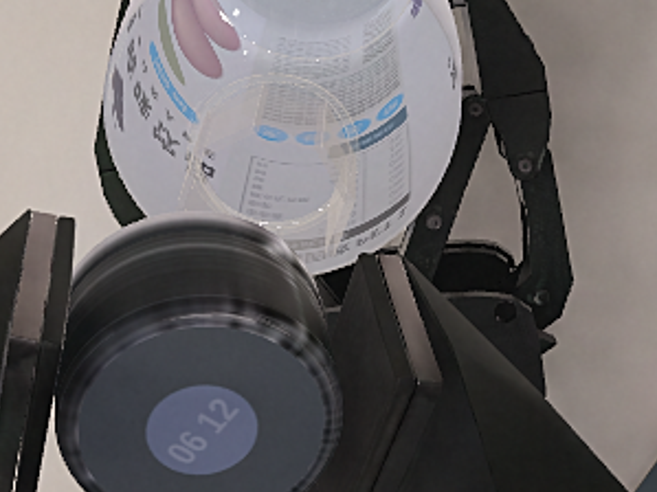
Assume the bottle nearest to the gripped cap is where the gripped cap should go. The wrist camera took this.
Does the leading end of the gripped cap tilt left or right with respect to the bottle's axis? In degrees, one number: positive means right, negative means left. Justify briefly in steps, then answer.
Leading end at (188, 331)
20 mm back along its center line: (202, 431)
If it were straight, that would be at (159, 437)
The difference has a component of 40.1 px right
At about 9.77 px/mm, that's 40.1 / 9.77 = 4.1 mm
Its back end leans asin(4.1 / 20) = 12° that way, so its leading end points left
=> -12

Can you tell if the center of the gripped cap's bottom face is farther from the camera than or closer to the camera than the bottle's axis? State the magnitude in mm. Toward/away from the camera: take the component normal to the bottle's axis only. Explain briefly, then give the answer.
Leading end at (188, 331), bottle at (264, 207)
Gap along the axis ≈ 36.1 mm
Pushed straight on, it lands at (225, 195)
Its miss has a component of 3.4 px closer to the camera
Scale that way ≈ 6.07 px/mm
Offset = 3.4 / 6.07 = 0.6 mm
=> closer, 0.6 mm

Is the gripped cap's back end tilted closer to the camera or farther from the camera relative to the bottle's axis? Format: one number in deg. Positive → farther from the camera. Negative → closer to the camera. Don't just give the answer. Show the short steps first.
If it were straight, the gripped cap would be seen about 35° from end-on
It's seen about 31° from end-on
Its back end leans 35 - 31 = 4° closer to the camera, so its leading end points farther from the camera
=> -4

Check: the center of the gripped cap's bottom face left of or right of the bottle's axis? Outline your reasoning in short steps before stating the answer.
Leading end at (188, 331), bottle at (264, 207)
Gap along the axis ≈ 36.1 mm
Pushed straight on, it lands at (225, 195)
Its miss has a component of 40.6 px left
Scale that way ≈ 6.86 px/mm
Offset = 40.6 / 6.86 = 5.9 mm
=> left
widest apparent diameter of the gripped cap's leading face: 269 px
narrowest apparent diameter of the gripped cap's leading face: 229 px
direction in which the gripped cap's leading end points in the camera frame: [-0.07, -0.33, 0.94]
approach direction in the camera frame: [0.15, -0.38, 0.91]
